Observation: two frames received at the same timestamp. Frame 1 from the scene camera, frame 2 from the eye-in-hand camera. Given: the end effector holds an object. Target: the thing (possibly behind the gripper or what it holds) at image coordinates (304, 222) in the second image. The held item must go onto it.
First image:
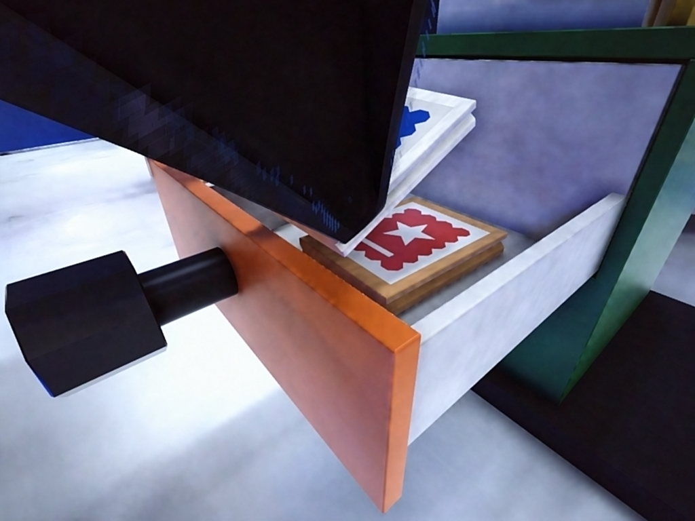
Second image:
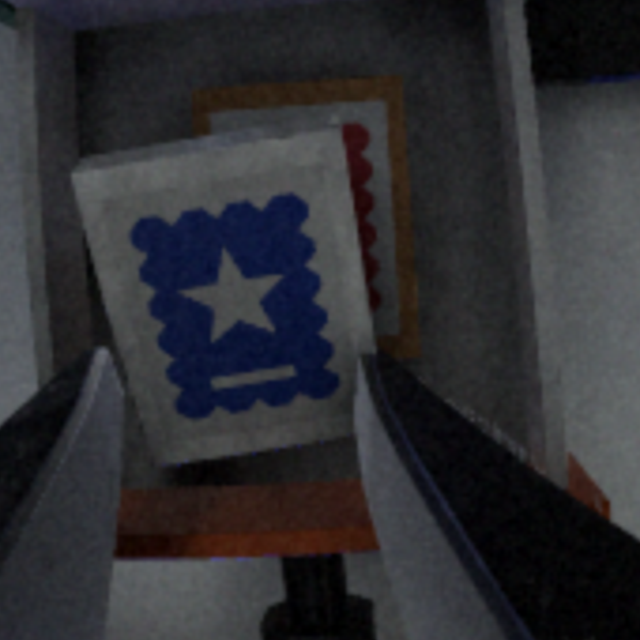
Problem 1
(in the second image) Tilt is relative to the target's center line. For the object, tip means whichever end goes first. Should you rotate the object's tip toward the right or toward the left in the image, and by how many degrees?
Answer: Toward the right, 9°

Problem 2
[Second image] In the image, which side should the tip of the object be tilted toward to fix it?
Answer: Right

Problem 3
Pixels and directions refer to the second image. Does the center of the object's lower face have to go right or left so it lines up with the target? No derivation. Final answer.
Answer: Right

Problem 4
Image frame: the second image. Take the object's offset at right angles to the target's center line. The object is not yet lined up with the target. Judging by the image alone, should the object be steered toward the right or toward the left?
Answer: Toward the right

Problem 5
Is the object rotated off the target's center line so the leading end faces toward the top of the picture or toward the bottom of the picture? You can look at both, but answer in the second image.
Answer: Up

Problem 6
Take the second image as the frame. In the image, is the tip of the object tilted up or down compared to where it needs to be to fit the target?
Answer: up

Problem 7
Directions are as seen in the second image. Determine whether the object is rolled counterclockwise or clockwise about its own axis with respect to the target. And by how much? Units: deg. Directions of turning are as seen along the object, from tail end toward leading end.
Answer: 6° counterclockwise

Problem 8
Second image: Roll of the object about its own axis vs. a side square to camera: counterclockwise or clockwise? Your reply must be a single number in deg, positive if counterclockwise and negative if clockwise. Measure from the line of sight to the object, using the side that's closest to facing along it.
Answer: 12

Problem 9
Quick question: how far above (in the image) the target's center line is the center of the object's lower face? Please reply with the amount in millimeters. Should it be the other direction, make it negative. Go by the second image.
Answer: -9.1

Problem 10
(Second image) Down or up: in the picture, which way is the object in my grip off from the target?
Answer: down
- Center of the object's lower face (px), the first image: (358, 163)
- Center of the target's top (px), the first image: (404, 235)
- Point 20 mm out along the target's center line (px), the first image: (410, 153)
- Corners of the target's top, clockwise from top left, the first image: (298, 237), (415, 196), (510, 233), (385, 299)
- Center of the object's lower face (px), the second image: (238, 291)
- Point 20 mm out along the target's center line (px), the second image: (287, 219)
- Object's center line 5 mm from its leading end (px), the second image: (238, 309)
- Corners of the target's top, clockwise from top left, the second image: (193, 87), (406, 73), (421, 360), (205, 368)
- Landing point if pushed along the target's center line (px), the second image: (260, 285)
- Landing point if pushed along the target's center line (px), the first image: (358, 235)

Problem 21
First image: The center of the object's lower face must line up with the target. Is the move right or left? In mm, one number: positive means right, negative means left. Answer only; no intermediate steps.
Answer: 11.2

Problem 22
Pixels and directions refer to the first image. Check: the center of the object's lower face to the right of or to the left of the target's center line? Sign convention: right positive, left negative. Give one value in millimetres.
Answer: -11.2
